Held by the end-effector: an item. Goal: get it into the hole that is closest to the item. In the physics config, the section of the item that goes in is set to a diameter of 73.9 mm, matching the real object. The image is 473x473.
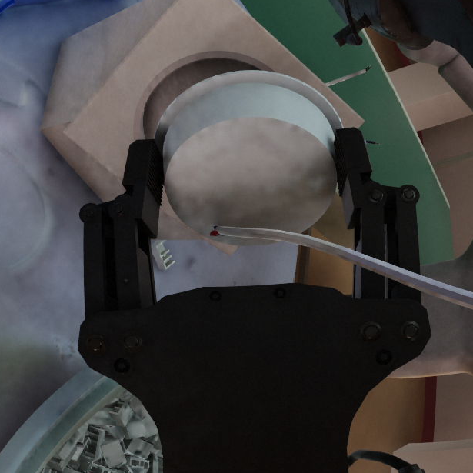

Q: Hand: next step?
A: Swing the item's rear end 7.4 deg to the right and 10.7 deg toward the viewer, pivoting on its leading end. Move the item 1.11 cm to the left and 0.54 cm away from the viewer. Then push it straight in.

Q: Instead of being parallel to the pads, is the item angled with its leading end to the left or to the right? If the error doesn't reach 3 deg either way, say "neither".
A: neither
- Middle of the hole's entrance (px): x=217, y=133
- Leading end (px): x=249, y=156
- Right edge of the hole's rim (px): x=293, y=116
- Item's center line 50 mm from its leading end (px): x=255, y=255
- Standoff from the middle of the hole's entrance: 4.50 cm
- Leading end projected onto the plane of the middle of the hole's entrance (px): x=237, y=118
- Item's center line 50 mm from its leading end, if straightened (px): x=272, y=228
